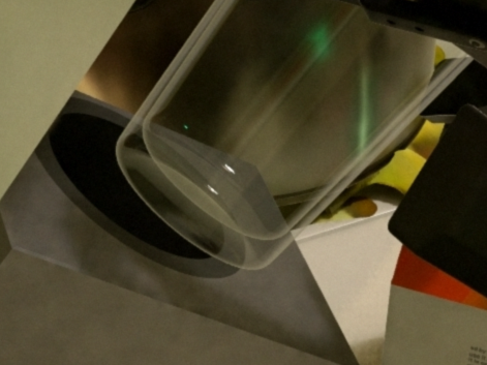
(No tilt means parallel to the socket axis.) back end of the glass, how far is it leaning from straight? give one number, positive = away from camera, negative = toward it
+6°
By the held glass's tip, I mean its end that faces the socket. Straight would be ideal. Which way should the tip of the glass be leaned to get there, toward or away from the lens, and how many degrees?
Away from the lens, 6°
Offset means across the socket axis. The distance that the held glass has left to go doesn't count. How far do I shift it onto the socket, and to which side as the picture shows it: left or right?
19.2 mm to the left
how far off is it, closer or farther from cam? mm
closer, 4.2 mm
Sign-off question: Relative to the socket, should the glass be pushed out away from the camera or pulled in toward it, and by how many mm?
Out away from the camera, 4.2 mm
